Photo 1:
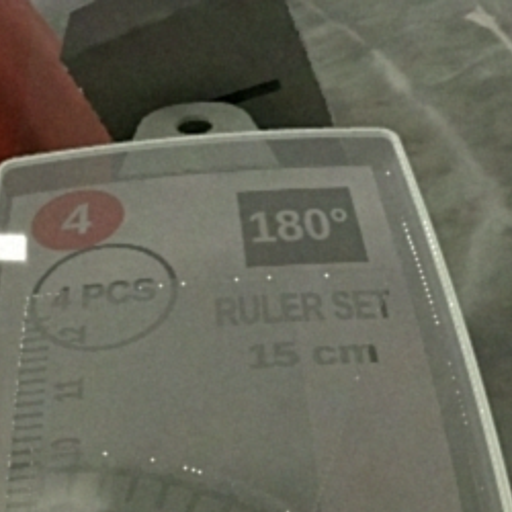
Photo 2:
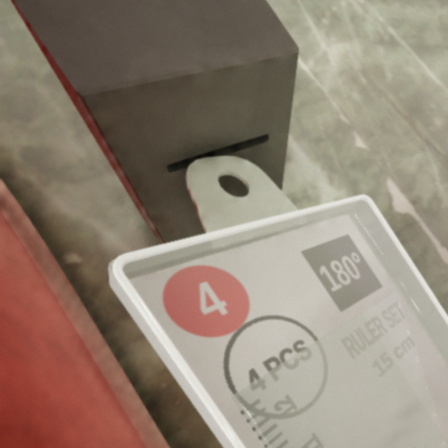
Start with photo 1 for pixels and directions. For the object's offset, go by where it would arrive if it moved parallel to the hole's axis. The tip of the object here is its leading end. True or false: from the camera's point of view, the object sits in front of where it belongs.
True
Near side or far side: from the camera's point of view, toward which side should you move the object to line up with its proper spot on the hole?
Far side
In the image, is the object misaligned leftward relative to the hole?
Yes
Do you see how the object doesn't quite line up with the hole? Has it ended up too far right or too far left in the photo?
It's ended up too far left.
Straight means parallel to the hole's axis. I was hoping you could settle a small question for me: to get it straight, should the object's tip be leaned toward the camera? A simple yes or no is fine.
No
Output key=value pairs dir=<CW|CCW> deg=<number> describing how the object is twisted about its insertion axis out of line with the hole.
dir=CW deg=18.4
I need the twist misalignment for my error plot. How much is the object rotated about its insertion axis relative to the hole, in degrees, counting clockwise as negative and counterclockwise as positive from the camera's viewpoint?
-18.4°
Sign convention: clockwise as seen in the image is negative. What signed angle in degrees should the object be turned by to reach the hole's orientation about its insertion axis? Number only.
18.4
